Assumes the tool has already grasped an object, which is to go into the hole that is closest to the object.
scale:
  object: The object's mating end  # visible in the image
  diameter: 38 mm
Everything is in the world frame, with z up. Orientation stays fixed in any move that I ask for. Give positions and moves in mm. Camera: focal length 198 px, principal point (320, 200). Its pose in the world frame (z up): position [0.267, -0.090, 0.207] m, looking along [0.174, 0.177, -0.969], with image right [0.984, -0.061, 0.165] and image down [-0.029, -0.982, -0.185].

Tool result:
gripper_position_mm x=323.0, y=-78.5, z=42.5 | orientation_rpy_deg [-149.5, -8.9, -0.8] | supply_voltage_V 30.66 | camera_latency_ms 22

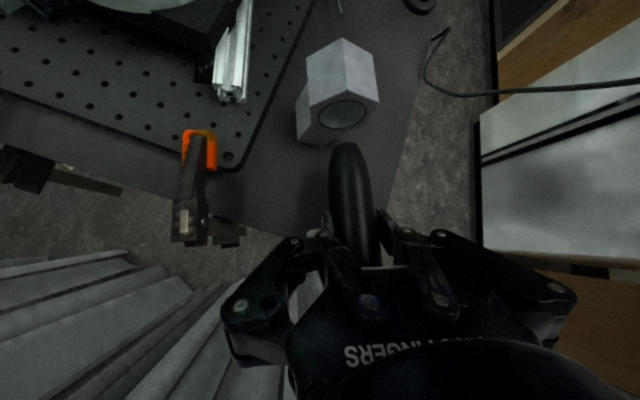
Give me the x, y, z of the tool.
x=323.0, y=-78.5, z=42.5
